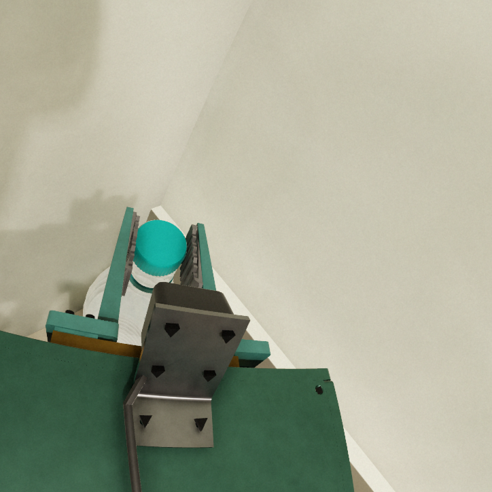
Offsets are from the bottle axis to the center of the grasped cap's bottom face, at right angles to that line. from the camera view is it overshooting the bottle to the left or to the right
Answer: to the left
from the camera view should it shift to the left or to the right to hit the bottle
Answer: to the right
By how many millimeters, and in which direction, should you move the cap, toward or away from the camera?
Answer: 3 mm toward the camera
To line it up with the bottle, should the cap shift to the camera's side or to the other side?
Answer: the camera's side
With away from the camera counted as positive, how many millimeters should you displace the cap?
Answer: -3 mm
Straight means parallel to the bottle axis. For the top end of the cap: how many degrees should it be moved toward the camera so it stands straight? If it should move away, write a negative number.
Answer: -8°
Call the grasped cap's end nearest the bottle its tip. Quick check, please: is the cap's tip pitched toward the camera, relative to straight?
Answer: No
